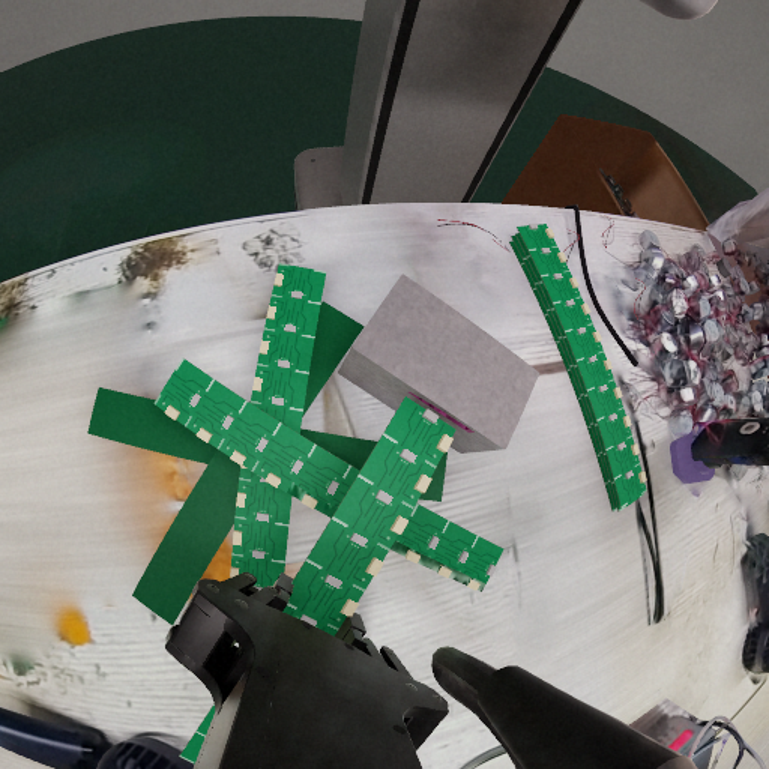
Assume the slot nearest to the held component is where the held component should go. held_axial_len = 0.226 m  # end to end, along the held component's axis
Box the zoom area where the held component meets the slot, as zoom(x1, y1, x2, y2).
zoom(280, 350, 570, 640)
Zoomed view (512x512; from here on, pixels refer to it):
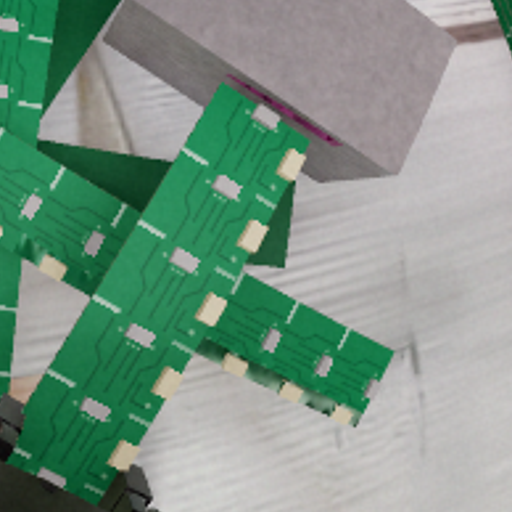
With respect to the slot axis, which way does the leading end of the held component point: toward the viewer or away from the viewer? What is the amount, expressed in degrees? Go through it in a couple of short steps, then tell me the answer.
If it were straight, the held component would be seen about 73° from end-on
It's seen about 70° from end-on
Its tail end leans 73 - 70 = 3° toward the viewer, so its leading end points away from the viewer
So: away, 3°
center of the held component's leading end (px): (267,110)
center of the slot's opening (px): (285,110)
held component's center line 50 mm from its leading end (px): (178,269)
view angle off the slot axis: 72°
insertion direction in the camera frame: [0.50, -0.81, 0.30]
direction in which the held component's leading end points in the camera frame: [0.49, -0.80, 0.35]
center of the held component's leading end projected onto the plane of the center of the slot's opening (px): (272,102)
